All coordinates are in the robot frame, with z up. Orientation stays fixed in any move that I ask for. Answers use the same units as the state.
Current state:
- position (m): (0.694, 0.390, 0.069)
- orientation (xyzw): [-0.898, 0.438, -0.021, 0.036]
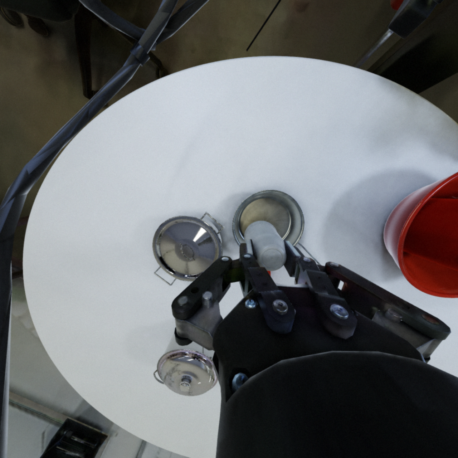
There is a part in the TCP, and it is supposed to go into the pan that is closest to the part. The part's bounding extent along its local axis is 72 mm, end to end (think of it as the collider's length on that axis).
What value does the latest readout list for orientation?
[-0.898, 0.438, -0.021, 0.036]
